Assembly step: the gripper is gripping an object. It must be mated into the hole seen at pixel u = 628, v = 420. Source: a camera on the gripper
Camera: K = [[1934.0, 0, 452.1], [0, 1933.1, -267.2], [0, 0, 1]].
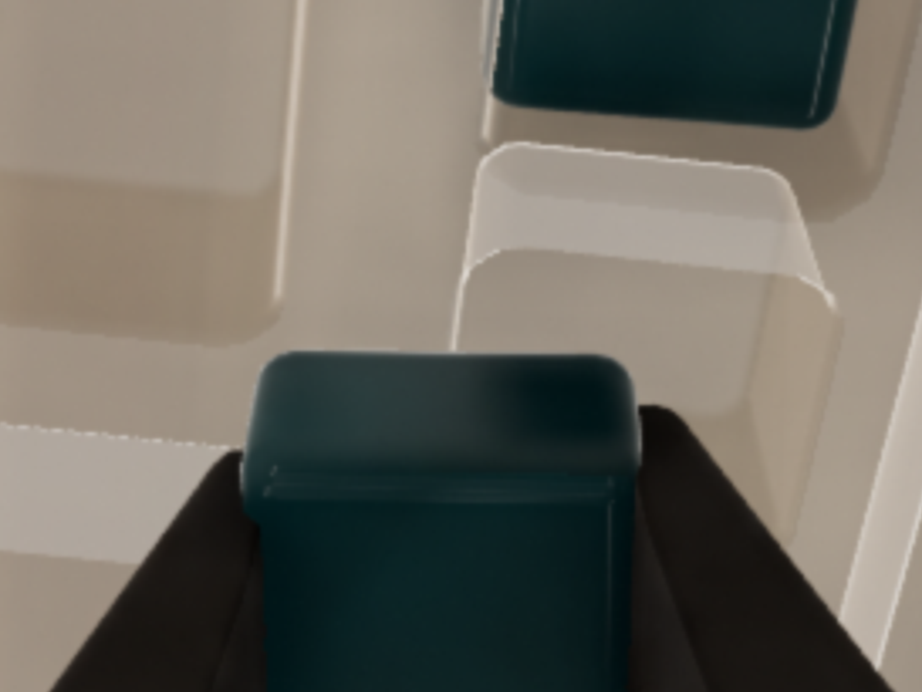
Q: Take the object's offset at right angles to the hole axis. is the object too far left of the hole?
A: yes
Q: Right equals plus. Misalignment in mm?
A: -10.5 mm
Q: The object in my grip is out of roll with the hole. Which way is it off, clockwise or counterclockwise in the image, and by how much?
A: Counterclockwise, by 7°.
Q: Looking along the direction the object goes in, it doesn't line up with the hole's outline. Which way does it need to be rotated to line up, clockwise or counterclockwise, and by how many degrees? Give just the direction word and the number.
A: clockwise 7
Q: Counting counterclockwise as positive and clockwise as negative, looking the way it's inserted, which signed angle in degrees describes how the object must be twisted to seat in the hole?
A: -7°
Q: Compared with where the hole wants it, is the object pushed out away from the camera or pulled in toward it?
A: Pulled in
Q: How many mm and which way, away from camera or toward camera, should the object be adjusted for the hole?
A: 2.7 mm away from the camera.
